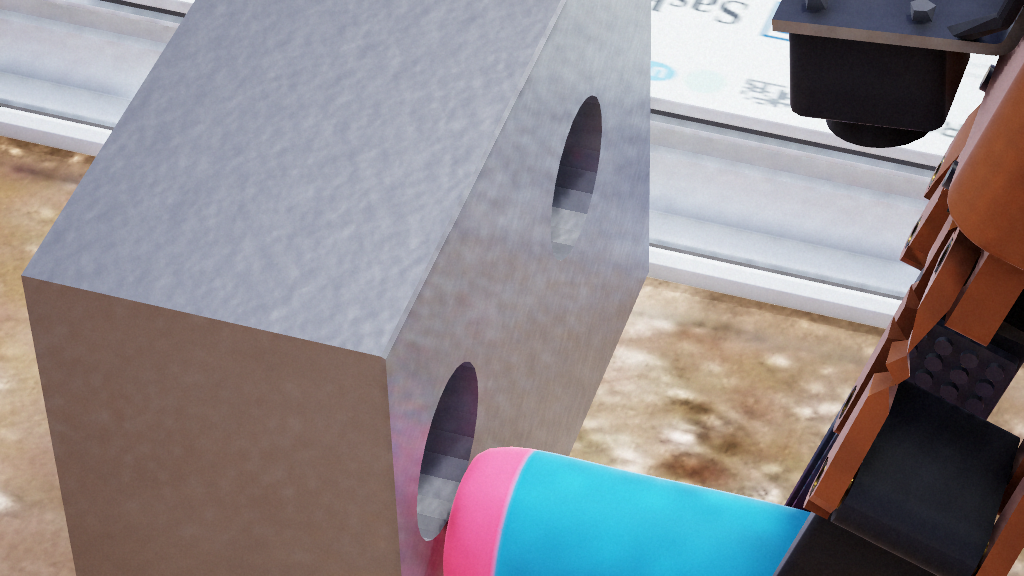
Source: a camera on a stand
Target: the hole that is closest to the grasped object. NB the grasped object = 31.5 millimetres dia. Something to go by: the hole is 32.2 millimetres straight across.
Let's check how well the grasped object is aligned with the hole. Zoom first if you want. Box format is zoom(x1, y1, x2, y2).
zoom(320, 166, 730, 576)
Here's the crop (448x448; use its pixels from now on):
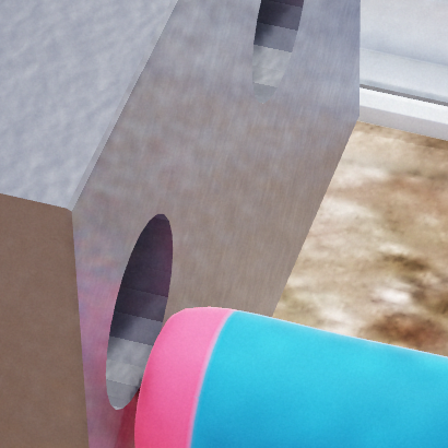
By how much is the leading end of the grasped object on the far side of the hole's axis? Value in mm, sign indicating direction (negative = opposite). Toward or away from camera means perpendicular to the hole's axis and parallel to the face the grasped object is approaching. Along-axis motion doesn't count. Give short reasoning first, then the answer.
Leading end at [155, 390], hole at [140, 311]
Gap along the axis ≈ 2.3 mm
Pushed straight in, it lands at [142, 387]
Its miss has a component of 19.7 px away from the camera
Scale that way ≈ 1.52 px/mm
Offset = 19.7 / 1.52 = 13.0 mm
Final answer: 13.0
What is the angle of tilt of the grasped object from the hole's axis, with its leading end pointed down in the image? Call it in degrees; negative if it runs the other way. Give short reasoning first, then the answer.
Leading end at [155, 390]
30 mm back along its center line: [331, 429]
If it were straight, that would be at [330, 432]
The difference has a component of 3.0 px up in the image
At about 6.18 px/mm, that's 3.0 / 6.18 = 0.5 mm
Its tail end leans asin(0.5 / 30) = 1° that way, so its leading end points down in the image
Final answer: 1
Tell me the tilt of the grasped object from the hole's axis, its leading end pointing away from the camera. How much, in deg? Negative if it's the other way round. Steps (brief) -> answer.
Leading end at [155, 390]
30 mm back along its center line: [331, 429]
If it were straight, that would be at [330, 432]
The difference has a component of 0.6 px away from the camera
At about 1.18 px/mm, that's 0.6 / 1.18 = 0.5 mm
Its tail end leans asin(0.5 / 30) = 1° that way, so its leading end points towards the camera
Final answer: -1
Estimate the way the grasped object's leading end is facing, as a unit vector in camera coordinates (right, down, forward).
[-0.96, -0.19, 0.22]
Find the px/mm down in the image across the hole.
6.2
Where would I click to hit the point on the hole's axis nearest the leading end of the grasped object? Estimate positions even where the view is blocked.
[153, 314]
